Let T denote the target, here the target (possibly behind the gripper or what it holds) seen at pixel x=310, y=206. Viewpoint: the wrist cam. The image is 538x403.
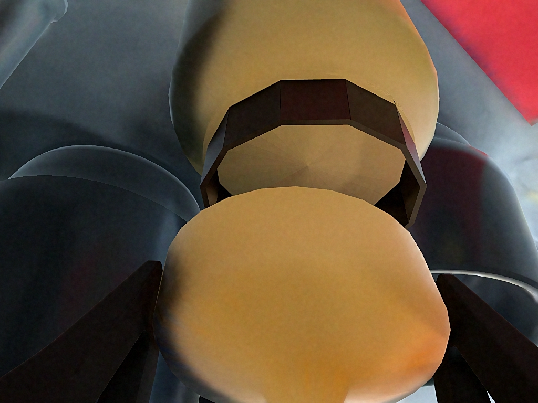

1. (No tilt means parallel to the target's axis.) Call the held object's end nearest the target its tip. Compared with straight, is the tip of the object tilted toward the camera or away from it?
The tip is tilted 9.3° away from the camera.
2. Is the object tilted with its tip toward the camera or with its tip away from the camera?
It's tilted 9.3° with its tip away from the camera.
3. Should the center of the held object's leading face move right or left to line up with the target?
Right
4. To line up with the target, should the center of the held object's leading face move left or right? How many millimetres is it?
4 mm right
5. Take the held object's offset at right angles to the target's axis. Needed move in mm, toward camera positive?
9 mm
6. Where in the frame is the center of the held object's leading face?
[293, 288]
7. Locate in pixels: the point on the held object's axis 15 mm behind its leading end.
[294, 344]
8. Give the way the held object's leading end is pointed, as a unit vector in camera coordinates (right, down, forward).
[0.03, -0.63, 0.77]
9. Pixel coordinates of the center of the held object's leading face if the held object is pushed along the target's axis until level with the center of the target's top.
[293, 227]
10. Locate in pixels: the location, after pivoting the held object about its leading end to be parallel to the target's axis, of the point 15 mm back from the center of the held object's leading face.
[293, 350]
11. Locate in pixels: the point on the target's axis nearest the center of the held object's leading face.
[312, 269]
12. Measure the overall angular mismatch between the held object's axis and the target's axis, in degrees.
9.4
